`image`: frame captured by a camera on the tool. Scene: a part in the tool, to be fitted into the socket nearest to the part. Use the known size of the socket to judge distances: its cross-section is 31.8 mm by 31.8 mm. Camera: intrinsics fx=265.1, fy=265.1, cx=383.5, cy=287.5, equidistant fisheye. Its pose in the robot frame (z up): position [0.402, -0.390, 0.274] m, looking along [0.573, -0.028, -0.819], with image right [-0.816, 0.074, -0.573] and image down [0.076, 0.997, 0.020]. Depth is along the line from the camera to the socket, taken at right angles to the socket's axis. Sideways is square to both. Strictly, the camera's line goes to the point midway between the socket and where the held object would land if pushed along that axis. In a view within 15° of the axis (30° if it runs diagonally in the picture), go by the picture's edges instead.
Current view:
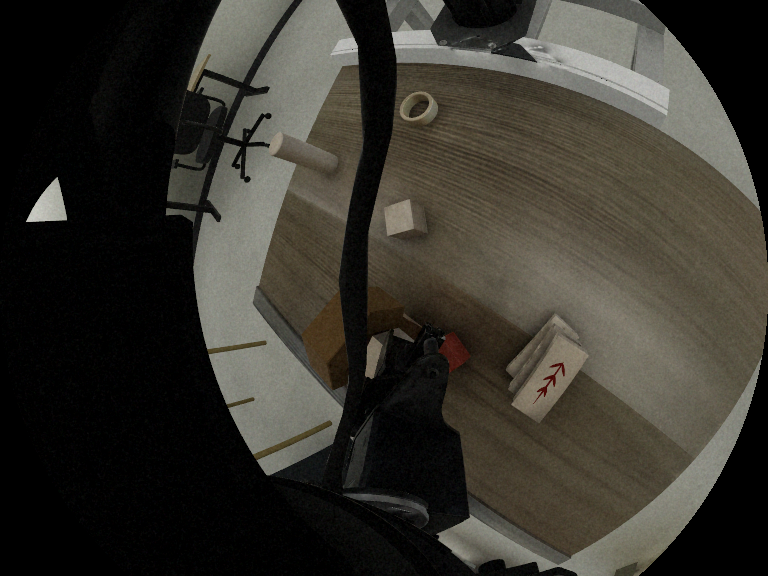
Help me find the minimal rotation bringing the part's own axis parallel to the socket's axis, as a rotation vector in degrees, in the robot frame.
[-1, -1, 0]
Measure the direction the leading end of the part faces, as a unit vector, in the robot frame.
[0.81, -0.59, -0.02]
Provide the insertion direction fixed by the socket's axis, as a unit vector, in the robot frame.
[0.81, -0.58, 0.00]
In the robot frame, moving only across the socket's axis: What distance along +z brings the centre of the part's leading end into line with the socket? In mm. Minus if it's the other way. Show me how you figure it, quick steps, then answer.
Move toward the bottom of the picture ≈ 5.5 mm, along [0.49, 0.67, 0.56]
Move to the far side ≈ 2.2 mm, along [0.32, 0.45, -0.83]
z: 5.5 × 0.56 + 2.2 × -0.83 = 1.3 mm
So: 1.3
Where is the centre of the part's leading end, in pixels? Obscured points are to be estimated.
[378, 347]
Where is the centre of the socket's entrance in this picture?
[368, 349]
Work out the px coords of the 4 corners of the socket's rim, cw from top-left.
[362, 336], [391, 328], [373, 360], [345, 371]
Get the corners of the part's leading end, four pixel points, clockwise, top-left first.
[372, 335], [398, 327], [382, 356], [356, 367]
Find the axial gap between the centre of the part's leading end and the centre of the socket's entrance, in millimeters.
4.8 mm
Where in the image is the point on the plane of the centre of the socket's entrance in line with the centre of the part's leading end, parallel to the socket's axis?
[373, 343]
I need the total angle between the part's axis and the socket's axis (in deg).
1°
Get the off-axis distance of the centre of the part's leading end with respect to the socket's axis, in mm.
5.9 mm
